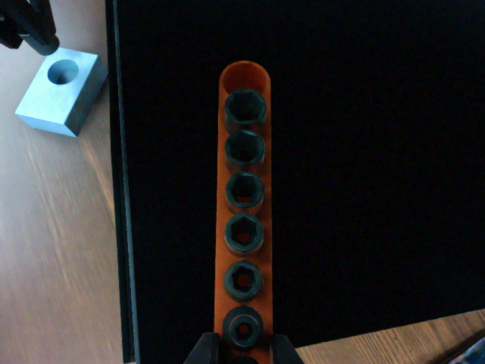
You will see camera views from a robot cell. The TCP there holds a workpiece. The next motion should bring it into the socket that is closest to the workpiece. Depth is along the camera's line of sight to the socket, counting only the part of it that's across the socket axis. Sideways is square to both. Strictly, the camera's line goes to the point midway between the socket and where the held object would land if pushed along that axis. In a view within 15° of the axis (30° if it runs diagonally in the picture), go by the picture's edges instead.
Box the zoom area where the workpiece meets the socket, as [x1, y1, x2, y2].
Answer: [10, 0, 110, 100]
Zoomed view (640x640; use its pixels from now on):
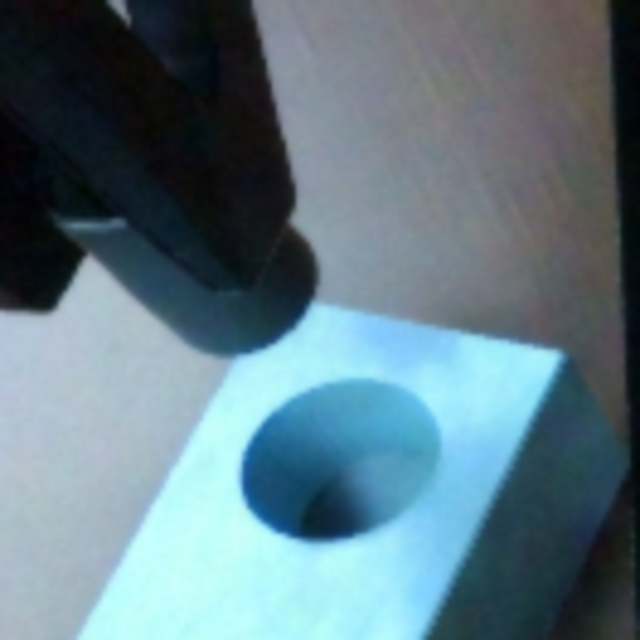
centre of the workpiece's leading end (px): [247, 292]
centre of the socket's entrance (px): [340, 459]
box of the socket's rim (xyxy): [240, 379, 440, 542]
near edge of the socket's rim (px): [389, 522]
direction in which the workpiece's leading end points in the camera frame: [0.10, 0.26, 0.96]

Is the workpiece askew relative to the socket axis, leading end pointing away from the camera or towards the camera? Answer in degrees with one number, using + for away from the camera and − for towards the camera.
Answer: 1

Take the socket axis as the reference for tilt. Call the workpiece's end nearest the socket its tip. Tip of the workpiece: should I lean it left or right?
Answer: Left.

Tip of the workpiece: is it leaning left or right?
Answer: Right.

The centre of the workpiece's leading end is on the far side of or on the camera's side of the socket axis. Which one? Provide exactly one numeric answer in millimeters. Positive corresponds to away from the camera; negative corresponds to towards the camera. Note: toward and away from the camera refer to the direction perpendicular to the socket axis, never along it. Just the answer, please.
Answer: 5.7

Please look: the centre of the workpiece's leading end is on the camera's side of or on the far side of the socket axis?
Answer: far side
